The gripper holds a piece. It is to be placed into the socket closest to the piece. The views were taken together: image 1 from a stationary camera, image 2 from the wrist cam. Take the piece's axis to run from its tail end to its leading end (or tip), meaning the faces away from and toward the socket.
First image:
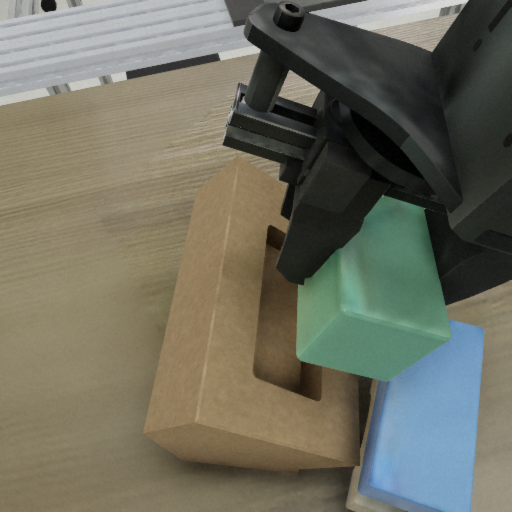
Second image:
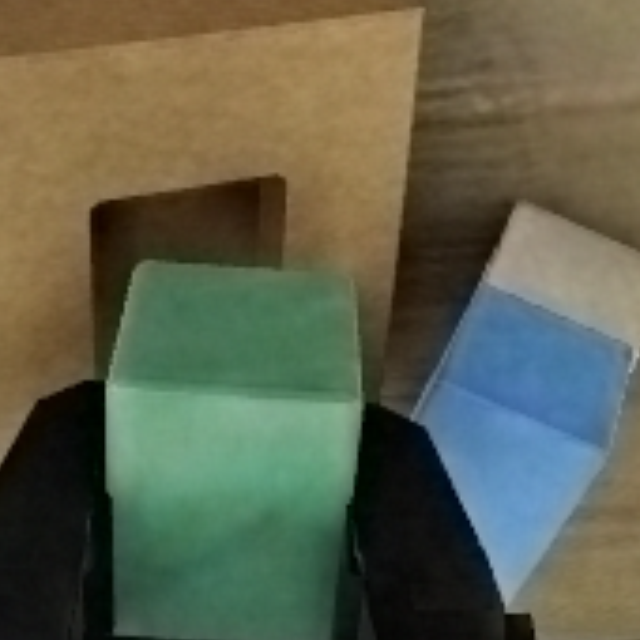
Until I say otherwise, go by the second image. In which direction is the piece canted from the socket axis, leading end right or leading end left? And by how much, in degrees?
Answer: 19° right
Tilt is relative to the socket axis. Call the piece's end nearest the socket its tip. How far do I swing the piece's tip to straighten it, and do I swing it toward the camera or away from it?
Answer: 14°, toward the camera
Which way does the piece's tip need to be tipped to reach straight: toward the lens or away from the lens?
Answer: Toward the lens, by 14°.
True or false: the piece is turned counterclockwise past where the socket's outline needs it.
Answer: False
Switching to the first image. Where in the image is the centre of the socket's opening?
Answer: [293, 308]
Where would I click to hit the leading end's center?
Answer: [339, 288]
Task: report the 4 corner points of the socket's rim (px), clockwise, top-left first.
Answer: [267, 222], [323, 255], [321, 402], [251, 378]
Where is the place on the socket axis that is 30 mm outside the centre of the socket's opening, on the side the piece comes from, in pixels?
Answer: [359, 280]
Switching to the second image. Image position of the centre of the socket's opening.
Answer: [188, 347]
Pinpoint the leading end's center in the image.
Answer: [235, 437]
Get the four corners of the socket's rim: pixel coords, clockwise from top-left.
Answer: [87, 202], [289, 172], [271, 460], [100, 496]
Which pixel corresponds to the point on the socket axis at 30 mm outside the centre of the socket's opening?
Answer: [255, 477]
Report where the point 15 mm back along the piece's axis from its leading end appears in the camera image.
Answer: [230, 504]
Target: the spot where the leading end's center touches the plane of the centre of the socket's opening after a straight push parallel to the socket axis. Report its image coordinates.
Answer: [189, 346]
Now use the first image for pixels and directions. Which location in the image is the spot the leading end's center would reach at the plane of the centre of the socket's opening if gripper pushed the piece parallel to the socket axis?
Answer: [293, 307]
